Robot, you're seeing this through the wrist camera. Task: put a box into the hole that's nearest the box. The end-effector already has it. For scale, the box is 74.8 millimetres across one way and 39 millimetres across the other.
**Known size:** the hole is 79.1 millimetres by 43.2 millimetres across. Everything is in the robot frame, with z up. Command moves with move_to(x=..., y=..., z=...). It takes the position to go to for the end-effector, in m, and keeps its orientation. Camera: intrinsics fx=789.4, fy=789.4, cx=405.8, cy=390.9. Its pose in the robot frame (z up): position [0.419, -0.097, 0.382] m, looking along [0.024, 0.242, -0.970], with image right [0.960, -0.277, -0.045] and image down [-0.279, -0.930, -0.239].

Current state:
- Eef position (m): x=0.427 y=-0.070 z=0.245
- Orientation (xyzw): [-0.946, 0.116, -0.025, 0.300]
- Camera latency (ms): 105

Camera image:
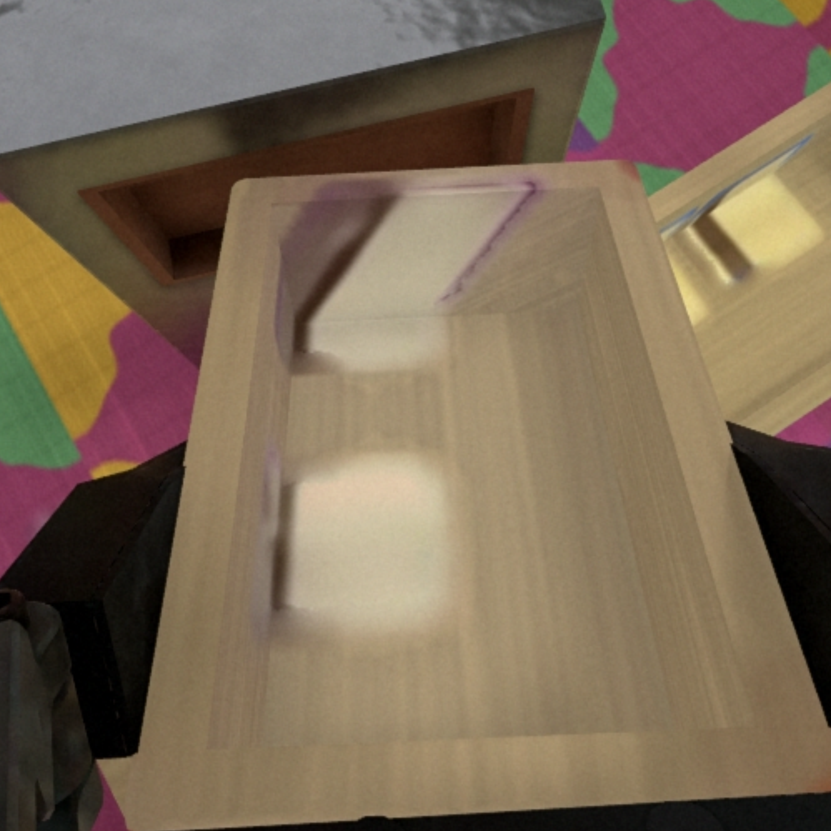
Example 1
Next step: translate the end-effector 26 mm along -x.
move_to(x=0.401, y=-0.070, z=0.245)
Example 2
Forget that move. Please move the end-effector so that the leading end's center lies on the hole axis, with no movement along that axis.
move_to(x=0.407, y=-0.069, z=0.244)
